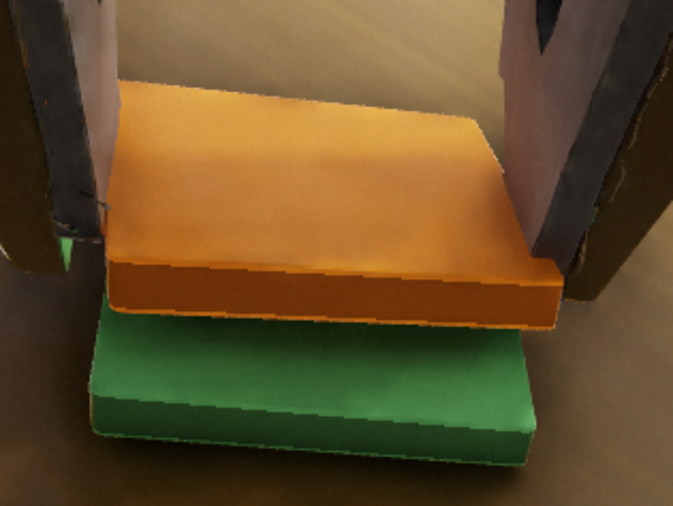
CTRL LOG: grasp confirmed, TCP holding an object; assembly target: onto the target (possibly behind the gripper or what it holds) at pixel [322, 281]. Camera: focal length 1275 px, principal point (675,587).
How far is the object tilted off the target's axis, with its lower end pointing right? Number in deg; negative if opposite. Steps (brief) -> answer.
Lower end at (318,224)
10 mm back along its center line: (329,64)
If it were straight, that would be at (332,75)
The difference has a component of 4.7 px left
At about 18.19 px/mm, that's 4.7 / 18.19 = 0.3 mm
Its upper end leans asin(0.3 / 10) = 2° that way, so its lower end points right
Final answer: 2
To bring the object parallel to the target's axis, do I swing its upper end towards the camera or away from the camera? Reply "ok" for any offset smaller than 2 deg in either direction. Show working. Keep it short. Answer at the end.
Lower end at (318,224)
10 mm back along its center line: (329,64)
If it were straight, that would be at (332,75)
The difference has a component of 12.0 px away from the camera
At about 8.35 px/mm, that's 12.0 / 8.35 = 1.4 mm
Its upper end leans asin(1.4 / 10) = 8° that way, so its lower end points towards the camera
Final answer: Towards
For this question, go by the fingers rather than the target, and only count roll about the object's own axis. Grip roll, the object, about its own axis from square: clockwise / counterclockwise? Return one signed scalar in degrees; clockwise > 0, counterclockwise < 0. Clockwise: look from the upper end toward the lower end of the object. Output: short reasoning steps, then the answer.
Across its lower end, its midline runs from (104,209) to (508,238)
Square in the fingers, that would run from (104,202) to (512,245)
So it's rolled about 5° counterclockwise
Final answer: -5
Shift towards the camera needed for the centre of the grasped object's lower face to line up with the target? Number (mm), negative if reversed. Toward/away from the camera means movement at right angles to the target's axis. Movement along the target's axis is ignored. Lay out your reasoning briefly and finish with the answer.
Lower end at (318,224), target at (322,281)
Gap along the axis ≈ 2.3 mm
Pushed straight on, it lands at (316,255)
Its miss has a component of 24.7 px away from the camera
Scale that way ≈ 9.2 px/mm
Offset = 24.7 / 9.2 = 2.7 mm
Final answer: 2.7
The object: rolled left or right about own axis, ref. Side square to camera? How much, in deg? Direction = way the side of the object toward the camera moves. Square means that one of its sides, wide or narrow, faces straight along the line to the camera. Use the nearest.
Right, 9 deg
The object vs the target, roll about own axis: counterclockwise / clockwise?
Counterclockwise
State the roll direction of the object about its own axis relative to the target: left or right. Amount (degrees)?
Right, 6 deg
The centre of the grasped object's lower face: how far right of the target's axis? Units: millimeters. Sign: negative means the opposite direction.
-0.5
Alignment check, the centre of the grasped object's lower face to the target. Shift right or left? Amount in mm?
Right, 0.5 mm
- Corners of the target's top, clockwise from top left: (125,145), (498,199), (540,430), (85,392)
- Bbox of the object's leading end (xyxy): [100, 126, 557, 332]
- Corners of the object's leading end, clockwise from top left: (100,126), (469,161), (557,332), (108,313)
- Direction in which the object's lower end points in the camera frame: [-0.23, 0.76, 0.61]
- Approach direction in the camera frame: [-0.27, 0.66, 0.70]
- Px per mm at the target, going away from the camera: 9.4
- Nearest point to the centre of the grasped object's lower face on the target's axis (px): (325,250)
